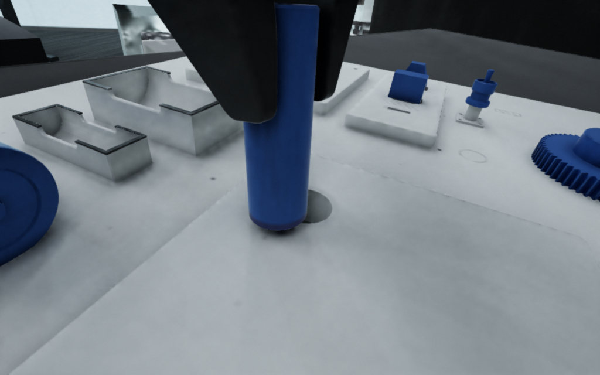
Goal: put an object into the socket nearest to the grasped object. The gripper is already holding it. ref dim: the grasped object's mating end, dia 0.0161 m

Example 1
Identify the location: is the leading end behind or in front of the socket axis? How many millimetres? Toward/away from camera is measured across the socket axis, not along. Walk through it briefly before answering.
Leading end at (278, 212), socket at (305, 204)
Gap along the axis ≈ 3.0 mm
Pushed straight in, it lands at (277, 221)
Its miss has a component of 19.1 px toward the viewer
Scale that way ≈ 2.17 px/mm
Offset = 19.1 / 2.17 = 8.8 mm
Answer: 8.8 mm in front
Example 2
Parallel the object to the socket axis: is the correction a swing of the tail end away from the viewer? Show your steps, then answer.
If it were straight, the object would be seen about 50° from end-on
It's seen about 53° from end-on
Its tail end leans 53 - 50 = 3° away from the viewer, so its leading end points toward the viewer
Answer: No
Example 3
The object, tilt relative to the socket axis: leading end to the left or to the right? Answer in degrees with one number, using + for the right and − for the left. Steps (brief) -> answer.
Leading end at (278, 212)
50 mm back along its center line: (278, 3)
If it were straight, that would be at (292, 5)
The difference has a component of 15.0 px to the left
At about 5.33 px/mm, that's 15.0 / 5.33 = 2.8 mm
Its tail end leans asin(2.8 / 50) = 3° that way, so its leading end points to the right
Answer: 3
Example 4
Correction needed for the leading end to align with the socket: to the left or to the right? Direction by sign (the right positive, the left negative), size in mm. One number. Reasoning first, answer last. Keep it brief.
Leading end at (278, 212), socket at (305, 204)
Gap along the axis ≈ 3.0 mm
Pushed straight in, it lands at (277, 221)
Its miss has a component of 25.8 px to the left
Scale that way ≈ 3.36 px/mm
Offset = 25.8 / 3.36 = 7.7 mm
Answer: 7.7
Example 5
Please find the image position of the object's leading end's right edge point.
(306, 214)
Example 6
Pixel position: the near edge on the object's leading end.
(274, 231)
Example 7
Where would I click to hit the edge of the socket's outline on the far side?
(306, 188)
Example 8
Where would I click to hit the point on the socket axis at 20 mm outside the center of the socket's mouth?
(312, 147)
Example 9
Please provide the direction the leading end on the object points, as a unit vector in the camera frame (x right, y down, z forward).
[-0.04, 0.85, 0.53]
